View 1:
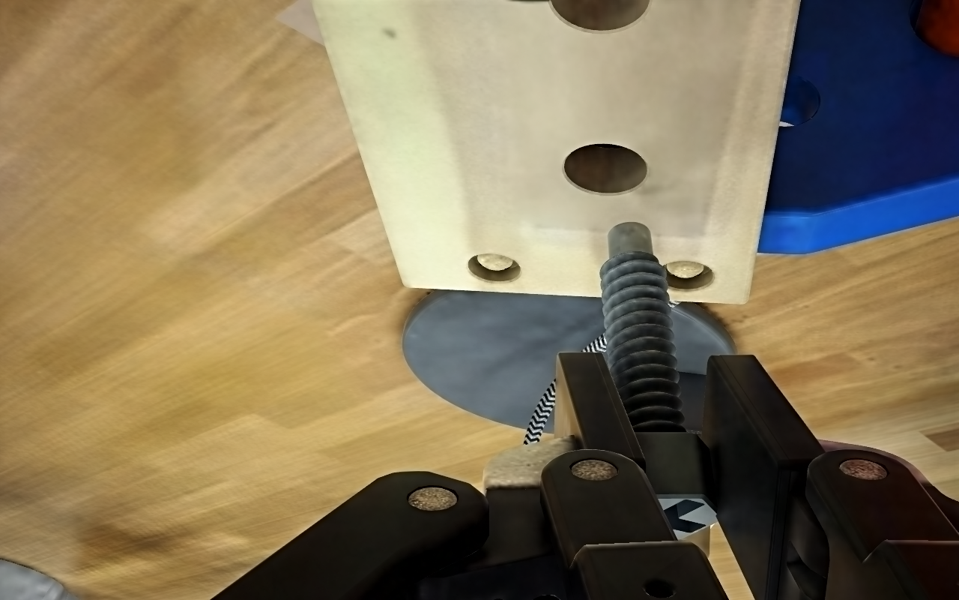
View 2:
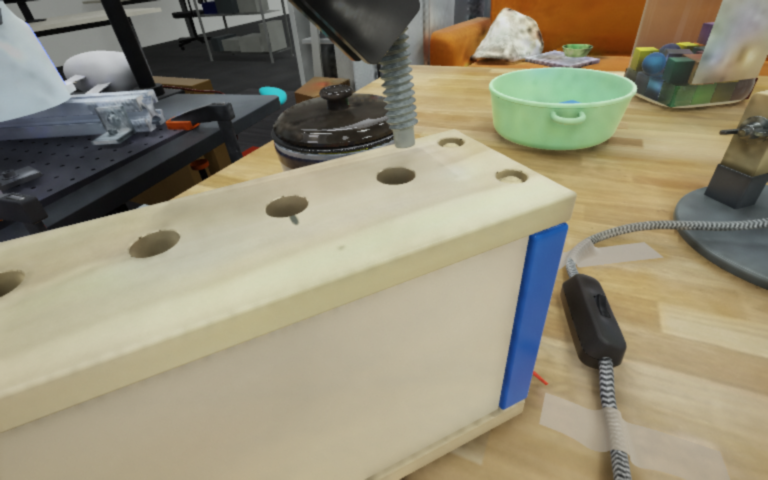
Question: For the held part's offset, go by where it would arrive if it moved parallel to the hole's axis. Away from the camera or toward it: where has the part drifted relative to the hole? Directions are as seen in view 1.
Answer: Away from it
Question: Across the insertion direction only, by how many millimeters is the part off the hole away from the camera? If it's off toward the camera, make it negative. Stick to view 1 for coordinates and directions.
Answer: +6.3 mm
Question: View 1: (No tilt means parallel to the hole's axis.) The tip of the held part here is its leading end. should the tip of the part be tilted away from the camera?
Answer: no
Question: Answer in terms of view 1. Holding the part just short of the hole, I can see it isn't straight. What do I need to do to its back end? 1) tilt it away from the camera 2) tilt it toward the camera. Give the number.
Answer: 1
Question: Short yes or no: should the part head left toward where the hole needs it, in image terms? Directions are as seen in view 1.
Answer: Yes
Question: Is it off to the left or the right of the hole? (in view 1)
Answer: right
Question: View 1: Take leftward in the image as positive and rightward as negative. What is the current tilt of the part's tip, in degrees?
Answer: 8°
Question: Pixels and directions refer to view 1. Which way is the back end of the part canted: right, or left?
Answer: It's canted right.
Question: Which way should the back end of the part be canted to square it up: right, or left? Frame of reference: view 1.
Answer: It should be canted left.
